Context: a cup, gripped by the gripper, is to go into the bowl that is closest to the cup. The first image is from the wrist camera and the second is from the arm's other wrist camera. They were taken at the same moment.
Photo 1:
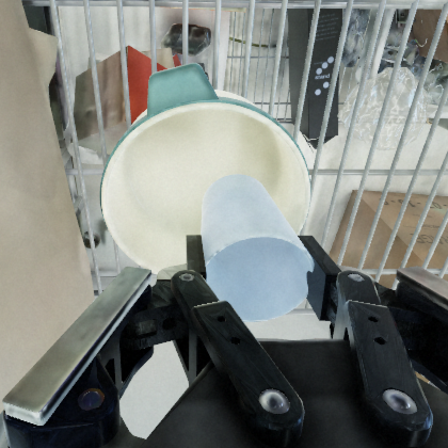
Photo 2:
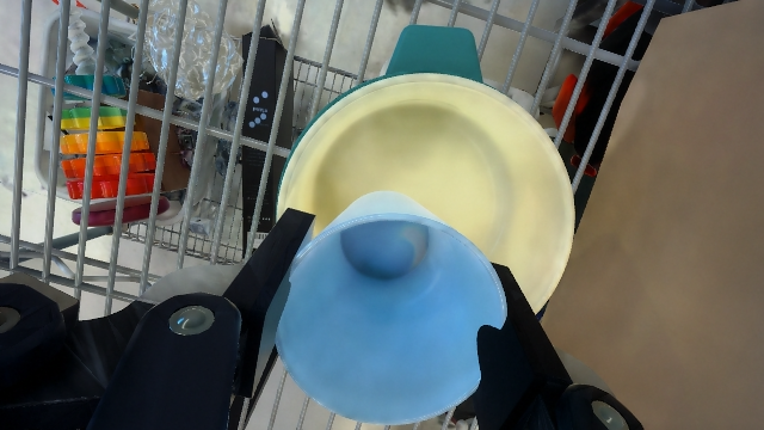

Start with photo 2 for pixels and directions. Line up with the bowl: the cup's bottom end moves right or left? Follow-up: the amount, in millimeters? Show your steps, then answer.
Leading end at (384, 236), bowl at (426, 234)
Gap along the axis ≈ 2.1 mm
Pushed straight in, it lands at (384, 235)
Its miss has a component of 40.2 px left
Scale that way ≈ 2.4 px/mm
Offset = 40.2 / 2.4 = 16.8 mm
So: Right, 16.8 mm

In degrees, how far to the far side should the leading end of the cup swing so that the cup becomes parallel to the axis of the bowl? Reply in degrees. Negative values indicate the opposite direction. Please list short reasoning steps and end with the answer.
Leading end at (384, 236)
50 mm back along its center line: (388, 292)
If it were straight, that would be at (387, 292)
The difference has a component of 0.7 px to the far side
At about 3.58 px/mm, that's 0.7 / 3.58 = 0.2 mm
Its rear end leans asin(0.2 / 50) = 0° that way
So: 0

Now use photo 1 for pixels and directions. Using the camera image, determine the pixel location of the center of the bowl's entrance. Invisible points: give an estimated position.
(206, 208)

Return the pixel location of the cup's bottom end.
(234, 202)

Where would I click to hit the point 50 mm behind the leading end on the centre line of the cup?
(250, 257)

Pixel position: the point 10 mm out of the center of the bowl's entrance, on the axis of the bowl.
(207, 217)

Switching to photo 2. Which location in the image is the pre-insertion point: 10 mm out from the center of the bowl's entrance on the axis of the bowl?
(429, 241)

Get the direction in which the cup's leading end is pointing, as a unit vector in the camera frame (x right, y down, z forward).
[-0.01, -0.22, 0.97]

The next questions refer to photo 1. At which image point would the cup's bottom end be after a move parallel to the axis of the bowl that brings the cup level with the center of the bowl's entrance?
(234, 200)
